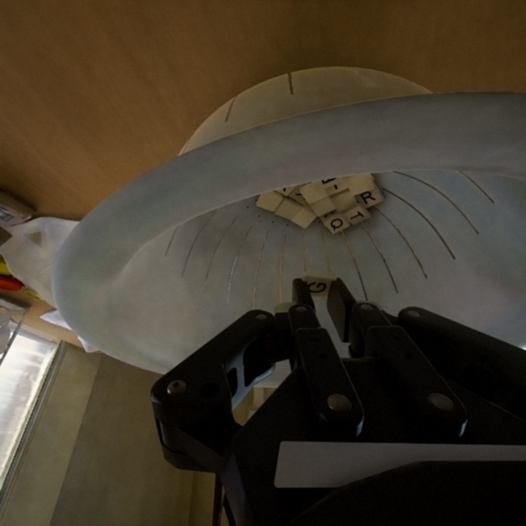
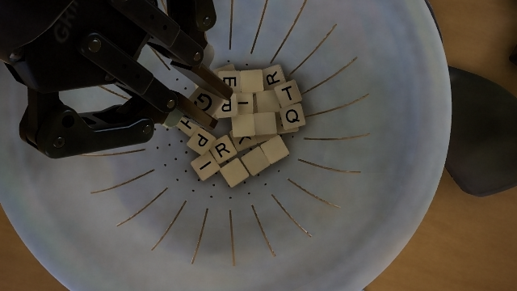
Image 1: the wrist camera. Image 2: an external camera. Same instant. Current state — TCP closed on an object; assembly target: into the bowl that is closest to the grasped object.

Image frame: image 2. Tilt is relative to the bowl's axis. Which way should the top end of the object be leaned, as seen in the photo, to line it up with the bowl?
Right
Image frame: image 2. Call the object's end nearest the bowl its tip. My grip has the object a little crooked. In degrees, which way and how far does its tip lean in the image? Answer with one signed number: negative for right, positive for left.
-5°
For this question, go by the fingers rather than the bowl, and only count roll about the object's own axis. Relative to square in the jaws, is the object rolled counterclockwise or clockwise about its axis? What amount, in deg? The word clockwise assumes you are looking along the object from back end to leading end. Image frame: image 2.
Clockwise, 12°
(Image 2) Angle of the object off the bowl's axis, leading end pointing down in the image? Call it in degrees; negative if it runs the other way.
3
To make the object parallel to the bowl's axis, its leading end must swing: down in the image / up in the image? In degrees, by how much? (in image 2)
Up, 3°
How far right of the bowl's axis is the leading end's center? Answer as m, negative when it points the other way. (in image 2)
-0.0117
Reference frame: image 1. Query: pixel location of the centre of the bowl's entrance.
[315, 252]
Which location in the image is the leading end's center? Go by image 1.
[315, 281]
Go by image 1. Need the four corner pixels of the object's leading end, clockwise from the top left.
[305, 269], [336, 273], [324, 291], [295, 288]
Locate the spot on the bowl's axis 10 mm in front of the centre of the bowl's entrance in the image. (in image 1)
[316, 264]
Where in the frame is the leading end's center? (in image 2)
[204, 104]
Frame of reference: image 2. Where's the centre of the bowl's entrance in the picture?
[223, 113]
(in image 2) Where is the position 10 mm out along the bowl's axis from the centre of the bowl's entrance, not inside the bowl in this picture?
[223, 111]
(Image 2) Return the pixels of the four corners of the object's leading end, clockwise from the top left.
[202, 84], [225, 102], [205, 125], [183, 106]
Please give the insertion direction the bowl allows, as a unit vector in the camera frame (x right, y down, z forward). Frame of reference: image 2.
[-0.05, 0.09, 0.99]
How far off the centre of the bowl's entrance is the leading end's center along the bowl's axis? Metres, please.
0.0299 m
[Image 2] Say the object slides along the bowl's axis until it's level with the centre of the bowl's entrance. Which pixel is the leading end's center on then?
[207, 112]
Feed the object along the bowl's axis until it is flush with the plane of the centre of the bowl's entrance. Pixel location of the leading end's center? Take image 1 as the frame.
[310, 242]
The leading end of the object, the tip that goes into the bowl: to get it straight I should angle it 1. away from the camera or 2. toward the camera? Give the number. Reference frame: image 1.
2
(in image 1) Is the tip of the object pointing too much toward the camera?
No
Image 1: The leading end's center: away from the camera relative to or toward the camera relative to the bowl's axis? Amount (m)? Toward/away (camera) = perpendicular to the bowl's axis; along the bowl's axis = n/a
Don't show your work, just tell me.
Toward, 0.0116 m
